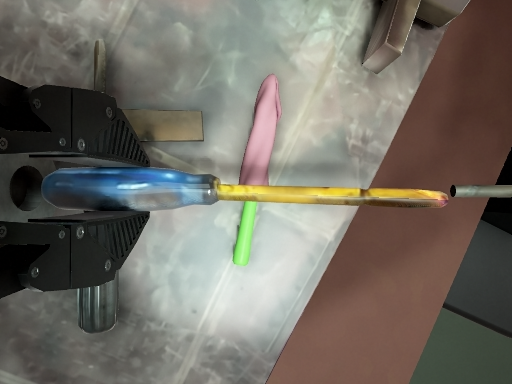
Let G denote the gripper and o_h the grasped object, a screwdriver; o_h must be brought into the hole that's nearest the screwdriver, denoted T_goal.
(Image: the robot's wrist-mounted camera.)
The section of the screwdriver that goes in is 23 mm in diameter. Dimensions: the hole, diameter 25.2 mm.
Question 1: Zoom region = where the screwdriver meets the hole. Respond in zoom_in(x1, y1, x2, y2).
zoom_in(0, 70, 220, 290)
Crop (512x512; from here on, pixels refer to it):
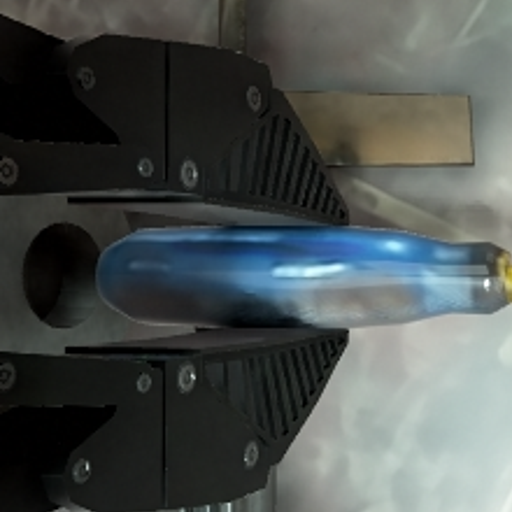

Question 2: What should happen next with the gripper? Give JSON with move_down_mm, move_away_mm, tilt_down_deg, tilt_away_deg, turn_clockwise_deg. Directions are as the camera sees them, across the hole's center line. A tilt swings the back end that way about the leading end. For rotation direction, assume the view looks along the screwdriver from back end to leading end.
{"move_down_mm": 0.1, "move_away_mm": -4.3, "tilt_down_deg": 0, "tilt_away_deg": -2, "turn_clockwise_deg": 0}
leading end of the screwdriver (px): (112, 275)
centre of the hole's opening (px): (65, 275)
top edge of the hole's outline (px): (66, 221)
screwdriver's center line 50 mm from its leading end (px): (312, 279)
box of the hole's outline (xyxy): [21, 221, 104, 329]
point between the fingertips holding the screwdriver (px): (295, 277)
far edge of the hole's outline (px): (104, 275)
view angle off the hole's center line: 50 deg
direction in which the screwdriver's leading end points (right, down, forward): [-1.00, -0.02, 0.08]
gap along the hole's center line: 8.8 mm
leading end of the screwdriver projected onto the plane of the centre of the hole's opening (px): (79, 275)
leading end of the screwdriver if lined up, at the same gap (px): (99, 275)
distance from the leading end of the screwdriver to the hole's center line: 4.3 mm
